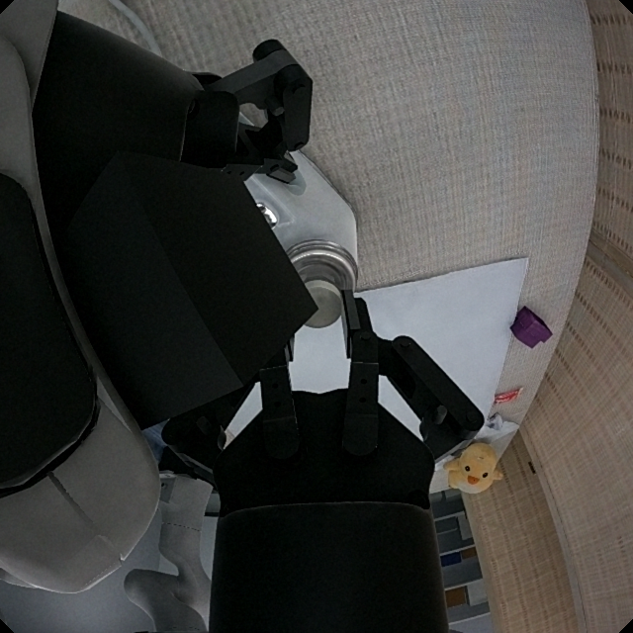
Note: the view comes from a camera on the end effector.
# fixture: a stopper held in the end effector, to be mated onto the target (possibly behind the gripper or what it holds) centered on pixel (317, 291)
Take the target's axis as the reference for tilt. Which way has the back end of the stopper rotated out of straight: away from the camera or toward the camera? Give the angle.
Toward the camera, 6°

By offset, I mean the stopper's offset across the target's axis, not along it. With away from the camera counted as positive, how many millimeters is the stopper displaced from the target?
3.9 mm

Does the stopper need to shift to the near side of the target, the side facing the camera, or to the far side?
near
